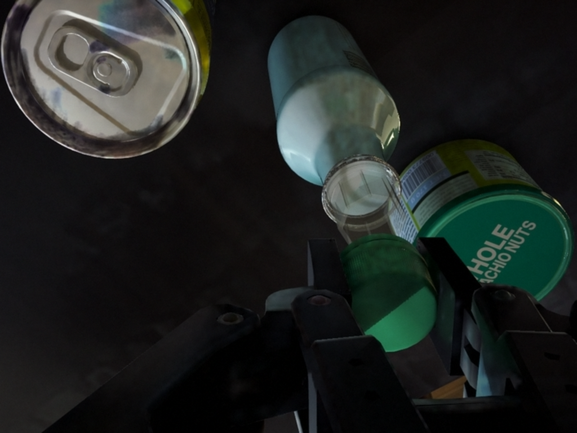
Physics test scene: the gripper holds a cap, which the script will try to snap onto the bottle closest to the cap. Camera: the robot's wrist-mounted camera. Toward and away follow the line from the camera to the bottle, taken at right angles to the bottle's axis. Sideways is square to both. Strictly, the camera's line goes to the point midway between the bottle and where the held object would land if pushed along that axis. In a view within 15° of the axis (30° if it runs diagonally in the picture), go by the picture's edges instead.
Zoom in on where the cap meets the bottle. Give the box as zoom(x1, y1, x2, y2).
zoom(270, 150, 460, 340)
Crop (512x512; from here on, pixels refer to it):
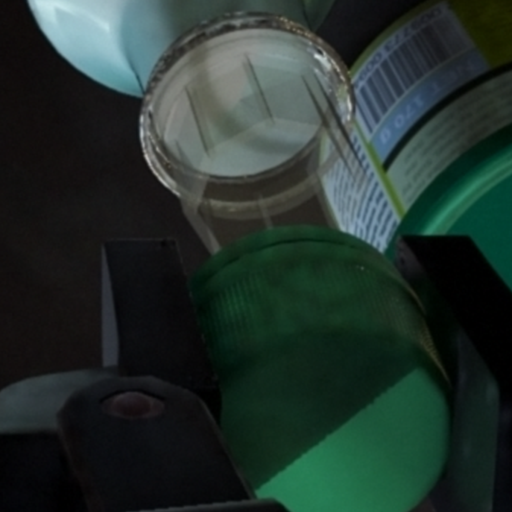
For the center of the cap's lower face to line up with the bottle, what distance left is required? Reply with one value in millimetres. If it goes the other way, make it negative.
-3.3
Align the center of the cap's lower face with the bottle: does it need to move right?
yes
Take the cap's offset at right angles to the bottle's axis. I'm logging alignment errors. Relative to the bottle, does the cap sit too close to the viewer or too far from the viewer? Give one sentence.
It sits too far from the viewer.
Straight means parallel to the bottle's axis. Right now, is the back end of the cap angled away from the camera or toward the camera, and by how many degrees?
Toward the camera, 6 degrees
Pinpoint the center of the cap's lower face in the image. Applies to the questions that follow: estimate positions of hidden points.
(291, 331)
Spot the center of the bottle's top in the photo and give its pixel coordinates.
(276, 197)
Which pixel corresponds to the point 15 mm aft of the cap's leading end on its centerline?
(317, 416)
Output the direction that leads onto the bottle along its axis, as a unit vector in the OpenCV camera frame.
[-0.08, -0.53, 0.85]
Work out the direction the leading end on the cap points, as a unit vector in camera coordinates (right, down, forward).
[-0.03, -0.45, 0.89]
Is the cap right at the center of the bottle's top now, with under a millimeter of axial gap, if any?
no
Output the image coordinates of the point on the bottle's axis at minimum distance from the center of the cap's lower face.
(317, 307)
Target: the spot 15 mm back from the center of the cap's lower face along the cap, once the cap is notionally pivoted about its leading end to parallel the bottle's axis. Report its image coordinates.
(324, 428)
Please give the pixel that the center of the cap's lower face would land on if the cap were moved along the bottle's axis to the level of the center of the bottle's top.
(253, 220)
